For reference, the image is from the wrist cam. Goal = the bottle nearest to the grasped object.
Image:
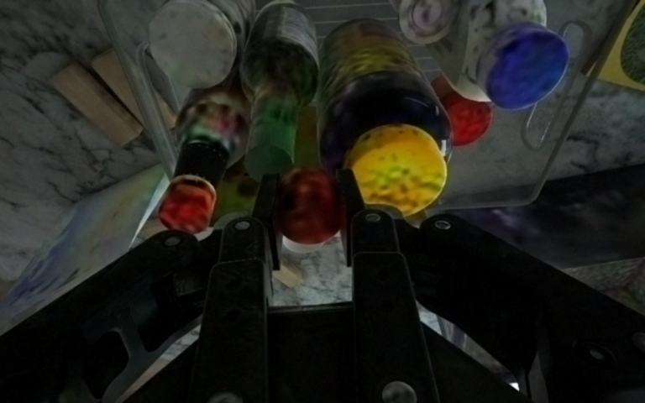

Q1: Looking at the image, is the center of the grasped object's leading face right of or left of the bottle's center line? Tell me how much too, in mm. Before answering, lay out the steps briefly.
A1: Leading end at (308,191), bottle at (268,165)
Gap along the axis ≈ 16.3 mm
Pushed straight on, it lands at (307,167)
Its miss has a component of 39.1 px right
Scale that way ≈ 2.31 px/mm
Offset = 39.1 / 2.31 = 16.9 mm
So: 16.9 mm right
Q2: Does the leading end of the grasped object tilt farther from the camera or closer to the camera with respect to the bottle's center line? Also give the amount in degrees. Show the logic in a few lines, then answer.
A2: If it were straight, the grasped object would be seen about 41° from end-on
It's seen about 36° from end-on
Its tail end leans 41 - 36 = 5° closer to the camera, so its leading end points farther from the camera
So: 5° farther
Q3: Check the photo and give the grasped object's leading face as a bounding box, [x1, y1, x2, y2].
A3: [277, 165, 338, 215]
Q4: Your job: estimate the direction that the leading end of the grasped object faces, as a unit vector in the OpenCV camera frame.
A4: [-0.05, -0.60, 0.80]
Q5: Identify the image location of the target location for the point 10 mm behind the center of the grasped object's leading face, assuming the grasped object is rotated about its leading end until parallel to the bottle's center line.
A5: (308,209)
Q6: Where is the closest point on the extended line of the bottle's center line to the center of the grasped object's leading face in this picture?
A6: (265,190)
